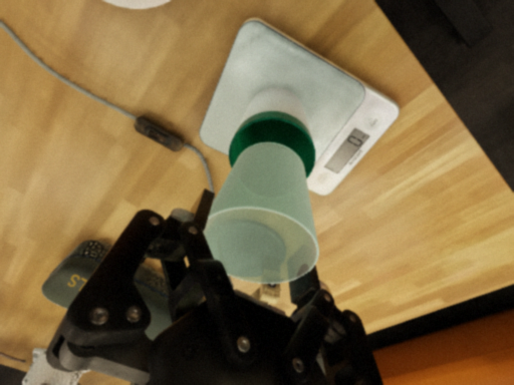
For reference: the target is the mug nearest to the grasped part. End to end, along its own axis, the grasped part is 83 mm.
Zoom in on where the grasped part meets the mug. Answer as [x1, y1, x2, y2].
[200, 60, 410, 270]
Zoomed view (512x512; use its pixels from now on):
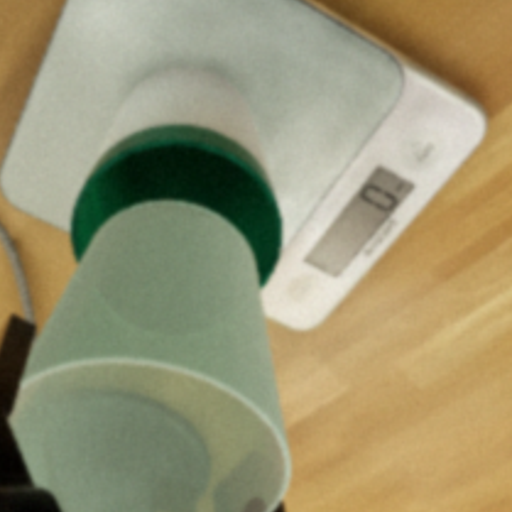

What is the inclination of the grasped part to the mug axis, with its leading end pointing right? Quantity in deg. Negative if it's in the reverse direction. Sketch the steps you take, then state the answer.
Leading end at [170, 272]
50 mm back along its center line: [152, 375]
If it were straight, that would be at [162, 366]
The difference has a component of 8.9 px left
At about 3.47 px/mm, that's 8.9 / 3.47 = 2.6 mm
Its back end leans asin(2.6 / 50) = 3° that way, so its leading end points right
Answer: 3

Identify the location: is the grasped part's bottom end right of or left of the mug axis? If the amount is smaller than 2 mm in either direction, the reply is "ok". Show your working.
Leading end at [170, 272], mug at [175, 242]
Gap along the axis ≈ 9.3 mm
Pushed straight in, it lands at [172, 258]
Its miss has a component of 1.4 px left
Scale that way ≈ 2.82 px/mm
Offset = 1.4 / 2.82 = 0.5 mm
Answer: ok

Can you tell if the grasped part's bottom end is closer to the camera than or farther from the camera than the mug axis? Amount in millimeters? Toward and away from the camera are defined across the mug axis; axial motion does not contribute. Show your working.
Leading end at [170, 272], mug at [175, 242]
Gap along the axis ≈ 9.3 mm
Pushed straight in, it lands at [172, 258]
Its miss has a component of 15.9 px farther from the camera
Scale that way ≈ 2.44 px/mm
Offset = 15.9 / 2.44 = 6.5 mm
Answer: farther, 6.5 mm

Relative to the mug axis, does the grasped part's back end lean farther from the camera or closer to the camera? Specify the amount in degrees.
farther, 4°

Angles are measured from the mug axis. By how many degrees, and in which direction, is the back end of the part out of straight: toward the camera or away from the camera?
4°, away from the camera

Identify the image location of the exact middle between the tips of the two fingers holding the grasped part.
[134, 394]

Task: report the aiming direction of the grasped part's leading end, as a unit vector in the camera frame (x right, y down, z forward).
[0.14, -0.66, 0.74]

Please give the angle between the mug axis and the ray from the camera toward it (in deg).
30°

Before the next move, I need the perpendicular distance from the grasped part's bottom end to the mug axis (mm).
6.5 mm
